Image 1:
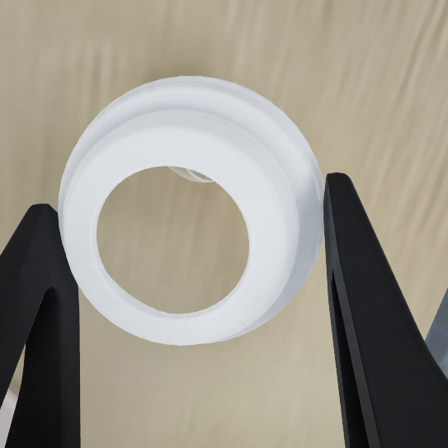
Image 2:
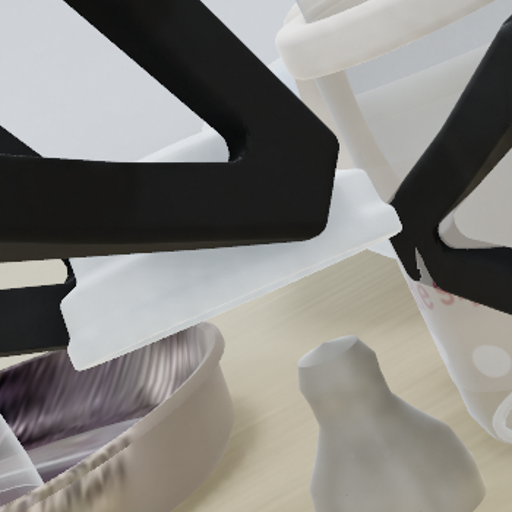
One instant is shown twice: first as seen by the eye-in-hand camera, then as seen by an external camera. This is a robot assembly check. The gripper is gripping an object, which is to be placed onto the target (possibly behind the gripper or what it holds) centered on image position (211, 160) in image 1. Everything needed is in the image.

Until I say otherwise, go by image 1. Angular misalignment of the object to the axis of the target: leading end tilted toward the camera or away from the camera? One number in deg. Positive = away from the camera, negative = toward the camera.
10
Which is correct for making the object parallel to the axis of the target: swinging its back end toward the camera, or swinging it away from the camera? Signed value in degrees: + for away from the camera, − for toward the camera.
10
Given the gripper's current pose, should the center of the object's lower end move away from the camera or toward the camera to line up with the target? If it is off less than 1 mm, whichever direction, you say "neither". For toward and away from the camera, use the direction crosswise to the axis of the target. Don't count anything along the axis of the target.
Toward
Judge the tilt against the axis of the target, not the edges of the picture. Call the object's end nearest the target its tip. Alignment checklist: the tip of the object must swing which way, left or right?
left
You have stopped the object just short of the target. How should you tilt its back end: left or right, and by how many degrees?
Right, 9°
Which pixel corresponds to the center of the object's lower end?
(192, 211)
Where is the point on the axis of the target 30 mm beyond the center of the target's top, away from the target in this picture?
(226, 211)
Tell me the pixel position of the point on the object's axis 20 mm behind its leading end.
(173, 239)
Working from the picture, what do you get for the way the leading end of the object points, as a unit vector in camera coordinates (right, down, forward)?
[0.16, -0.28, 0.95]
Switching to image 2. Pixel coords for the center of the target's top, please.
(325, 347)
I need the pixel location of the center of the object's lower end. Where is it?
(238, 303)
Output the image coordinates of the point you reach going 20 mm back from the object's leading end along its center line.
(184, 178)
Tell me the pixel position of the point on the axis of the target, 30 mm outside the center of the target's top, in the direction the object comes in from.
(237, 163)
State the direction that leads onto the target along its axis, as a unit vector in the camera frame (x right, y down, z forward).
[0.46, 0.86, 0.21]
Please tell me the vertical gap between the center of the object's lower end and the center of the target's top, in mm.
11.3 mm
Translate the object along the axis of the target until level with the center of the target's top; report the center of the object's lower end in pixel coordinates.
(271, 370)
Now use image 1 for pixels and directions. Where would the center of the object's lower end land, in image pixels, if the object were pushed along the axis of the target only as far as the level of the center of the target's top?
(189, 192)
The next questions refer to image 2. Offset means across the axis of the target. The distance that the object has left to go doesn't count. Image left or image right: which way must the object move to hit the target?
Image right
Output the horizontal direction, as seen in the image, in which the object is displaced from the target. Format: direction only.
left
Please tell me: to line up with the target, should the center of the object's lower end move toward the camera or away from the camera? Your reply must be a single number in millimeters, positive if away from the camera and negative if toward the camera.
-1.3
